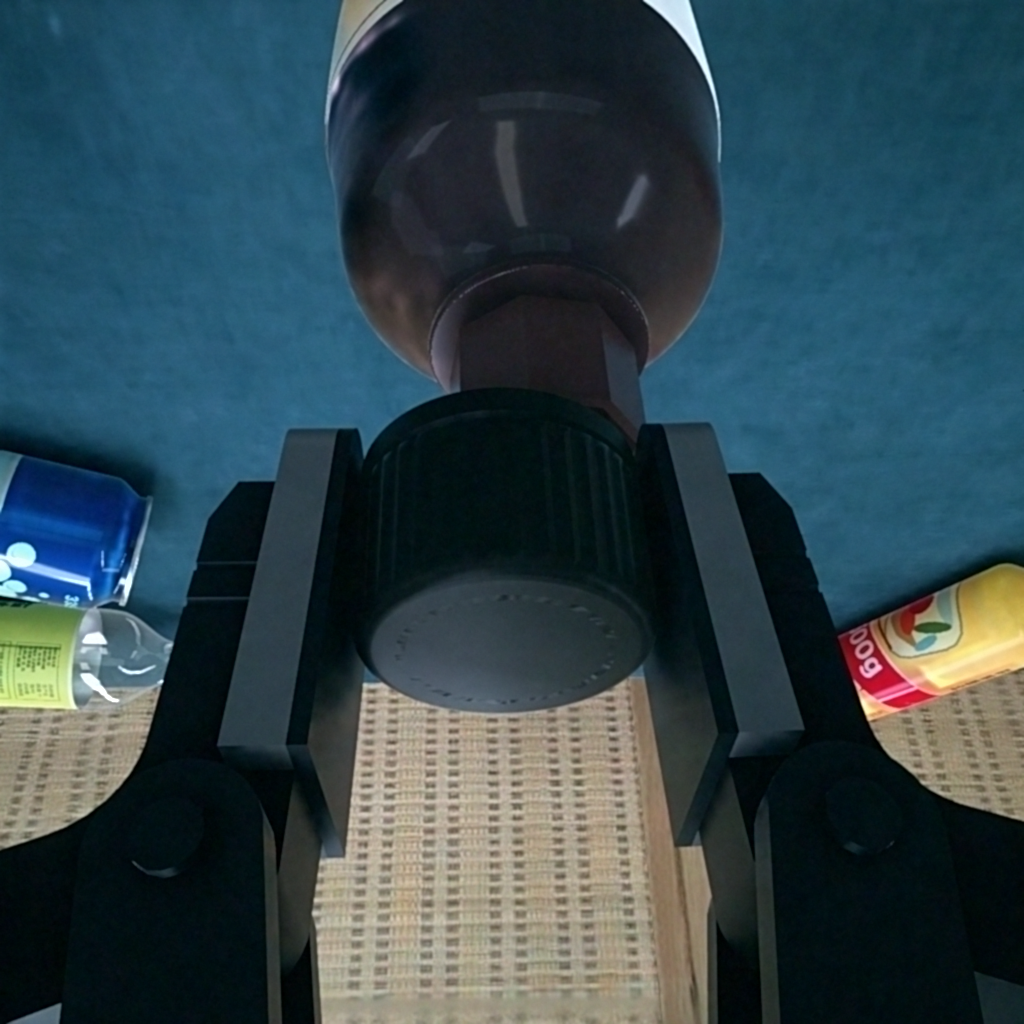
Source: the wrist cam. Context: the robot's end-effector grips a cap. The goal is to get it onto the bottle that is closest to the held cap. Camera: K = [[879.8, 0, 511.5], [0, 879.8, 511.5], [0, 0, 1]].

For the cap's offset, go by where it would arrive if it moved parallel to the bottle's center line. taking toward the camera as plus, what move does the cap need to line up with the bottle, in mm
-11.1 mm
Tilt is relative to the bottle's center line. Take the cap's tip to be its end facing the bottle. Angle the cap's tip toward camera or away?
toward
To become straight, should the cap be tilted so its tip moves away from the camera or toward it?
It should be tilted so its tip moves toward the camera.
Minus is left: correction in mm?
5.7 mm
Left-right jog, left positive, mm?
-5.7 mm
